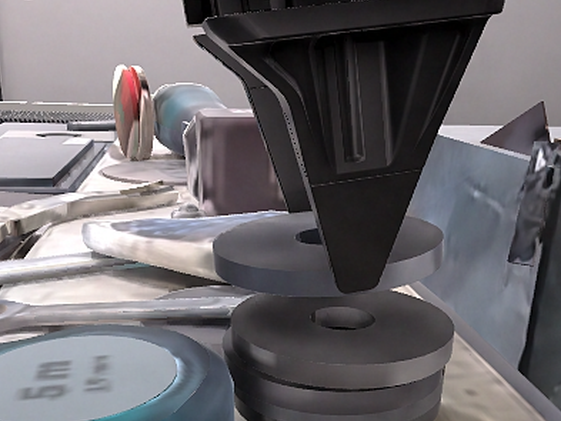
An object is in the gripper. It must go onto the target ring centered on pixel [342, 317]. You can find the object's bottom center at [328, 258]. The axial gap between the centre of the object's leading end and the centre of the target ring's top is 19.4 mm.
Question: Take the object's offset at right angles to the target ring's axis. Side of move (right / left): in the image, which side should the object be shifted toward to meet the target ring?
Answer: Right
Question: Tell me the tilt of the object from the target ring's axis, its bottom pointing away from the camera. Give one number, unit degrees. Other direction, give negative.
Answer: 1
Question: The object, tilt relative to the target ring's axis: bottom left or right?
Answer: right
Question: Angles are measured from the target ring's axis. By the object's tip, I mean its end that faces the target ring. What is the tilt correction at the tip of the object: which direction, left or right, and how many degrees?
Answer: Left, 5°
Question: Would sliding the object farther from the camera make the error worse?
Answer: Yes
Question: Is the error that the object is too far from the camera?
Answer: Yes
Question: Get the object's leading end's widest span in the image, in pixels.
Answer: 228 px
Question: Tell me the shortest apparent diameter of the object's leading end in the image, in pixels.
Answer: 66 px
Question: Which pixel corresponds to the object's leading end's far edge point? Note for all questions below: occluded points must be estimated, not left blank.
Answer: [331, 230]
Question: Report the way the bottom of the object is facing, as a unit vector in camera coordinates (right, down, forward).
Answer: [0.04, 0.92, 0.38]
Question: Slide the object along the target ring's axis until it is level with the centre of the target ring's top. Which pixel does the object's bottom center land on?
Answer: [326, 313]
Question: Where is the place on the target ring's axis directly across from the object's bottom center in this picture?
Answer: [345, 261]
